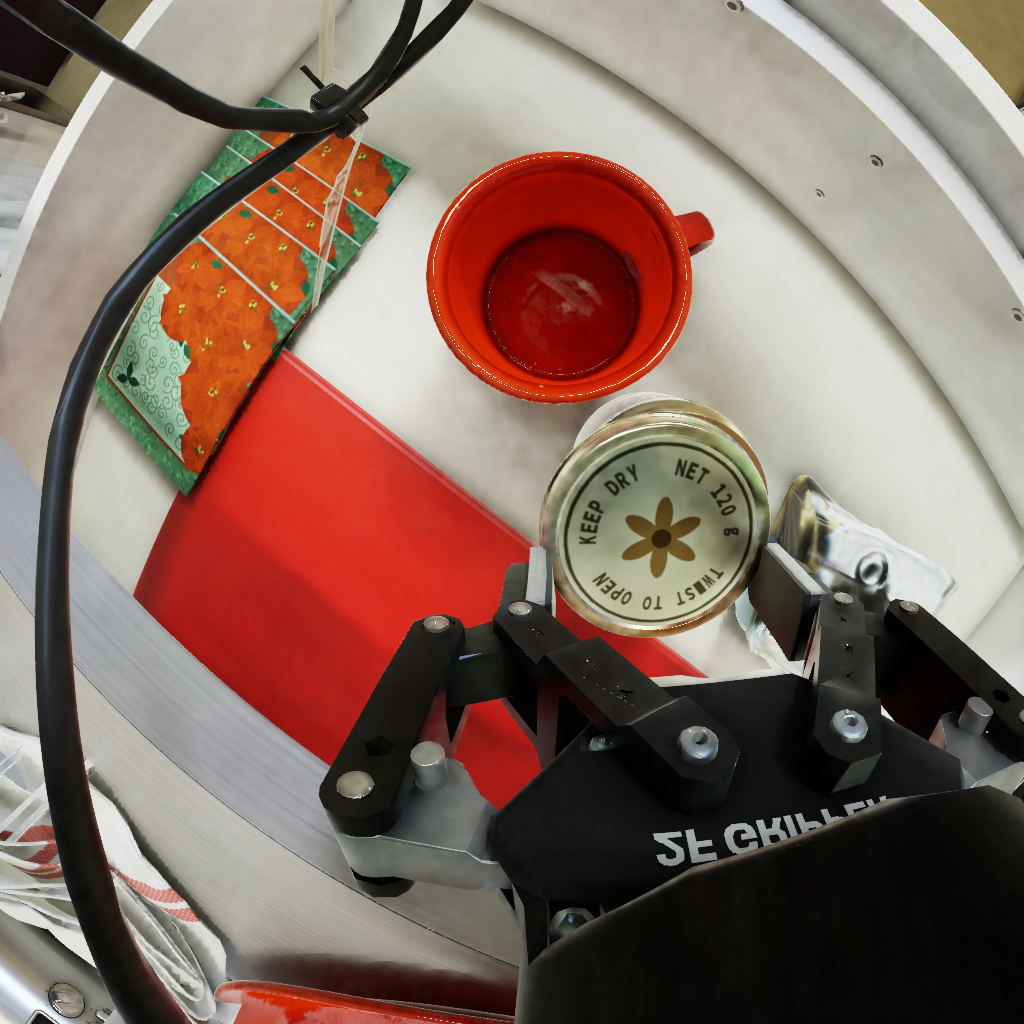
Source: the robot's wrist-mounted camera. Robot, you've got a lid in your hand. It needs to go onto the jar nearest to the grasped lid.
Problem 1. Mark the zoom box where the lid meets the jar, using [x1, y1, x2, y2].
[390, 300, 840, 750]
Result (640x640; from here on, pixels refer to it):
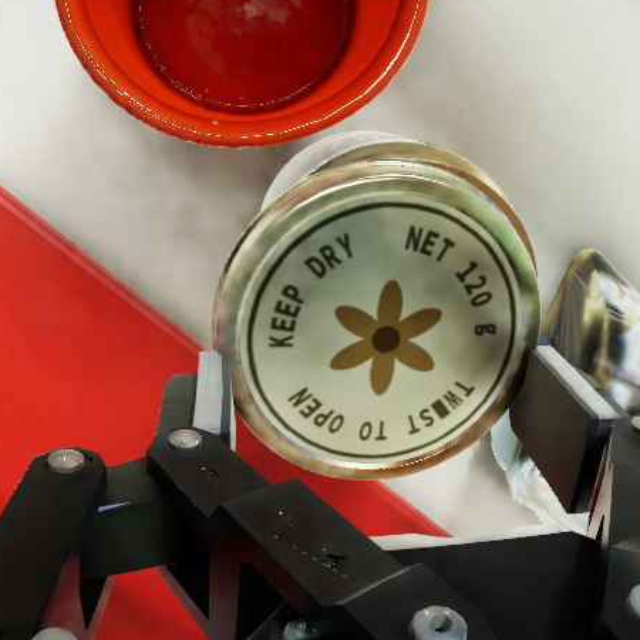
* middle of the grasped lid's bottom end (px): (378, 324)
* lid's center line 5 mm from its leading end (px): (383, 333)
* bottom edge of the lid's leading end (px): (361, 466)
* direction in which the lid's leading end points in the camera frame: [0.06, -0.35, 0.94]
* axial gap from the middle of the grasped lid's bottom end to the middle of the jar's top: 16.6 mm
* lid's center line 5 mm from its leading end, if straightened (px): (382, 331)
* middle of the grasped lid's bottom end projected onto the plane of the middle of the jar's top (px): (367, 304)

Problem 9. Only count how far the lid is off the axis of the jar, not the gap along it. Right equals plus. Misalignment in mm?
-10.8 mm

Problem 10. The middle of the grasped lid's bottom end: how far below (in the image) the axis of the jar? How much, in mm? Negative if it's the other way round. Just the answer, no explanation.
1.7

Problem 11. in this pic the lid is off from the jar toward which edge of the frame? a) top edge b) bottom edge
b

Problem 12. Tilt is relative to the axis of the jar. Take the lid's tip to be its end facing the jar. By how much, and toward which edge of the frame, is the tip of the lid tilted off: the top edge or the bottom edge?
5° toward the top edge

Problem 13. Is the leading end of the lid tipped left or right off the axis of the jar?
left

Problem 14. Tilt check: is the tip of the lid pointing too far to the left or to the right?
left
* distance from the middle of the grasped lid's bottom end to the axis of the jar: 10.9 mm
